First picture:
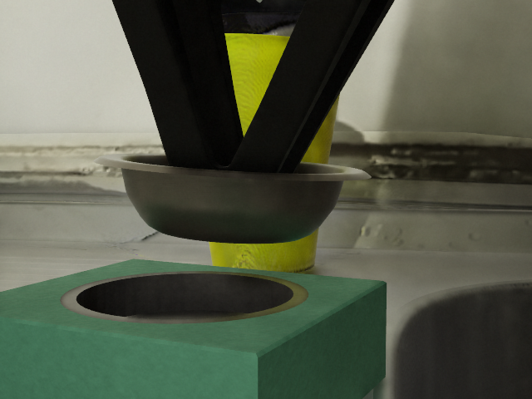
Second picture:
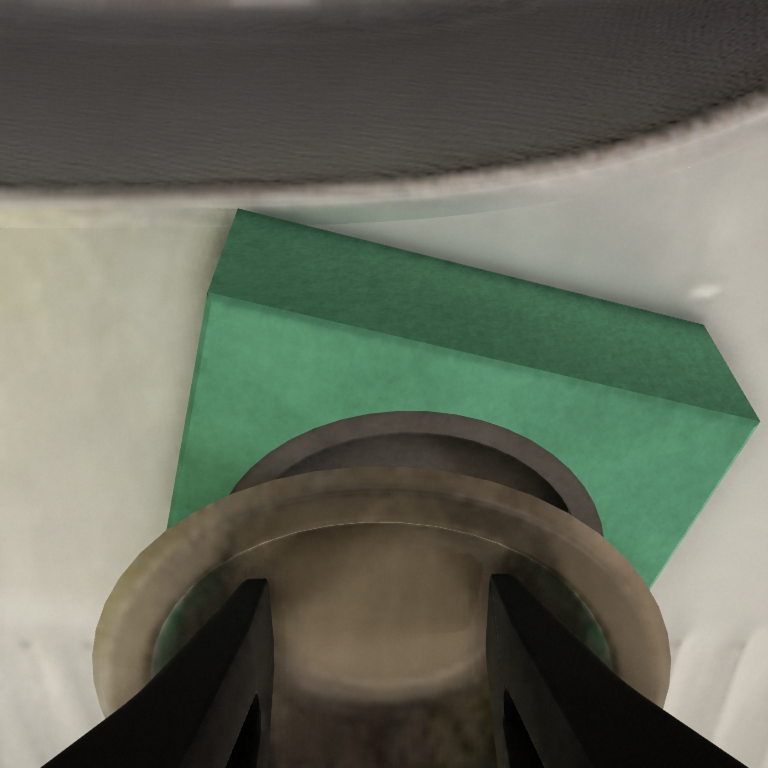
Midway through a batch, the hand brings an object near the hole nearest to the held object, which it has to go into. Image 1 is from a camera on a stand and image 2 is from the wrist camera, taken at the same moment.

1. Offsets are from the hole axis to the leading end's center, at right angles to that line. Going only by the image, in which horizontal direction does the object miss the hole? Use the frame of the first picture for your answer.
Rightward
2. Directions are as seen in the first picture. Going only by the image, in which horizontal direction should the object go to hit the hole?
Leftward
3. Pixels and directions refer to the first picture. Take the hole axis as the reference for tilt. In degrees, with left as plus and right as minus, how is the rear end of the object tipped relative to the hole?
-3°
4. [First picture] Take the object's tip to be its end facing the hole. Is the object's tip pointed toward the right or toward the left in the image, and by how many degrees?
Toward the left, 3°
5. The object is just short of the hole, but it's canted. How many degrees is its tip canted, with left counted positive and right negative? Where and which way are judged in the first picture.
+3°
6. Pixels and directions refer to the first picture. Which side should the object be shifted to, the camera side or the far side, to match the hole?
The camera side, 1 mm.
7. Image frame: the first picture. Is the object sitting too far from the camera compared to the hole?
Yes
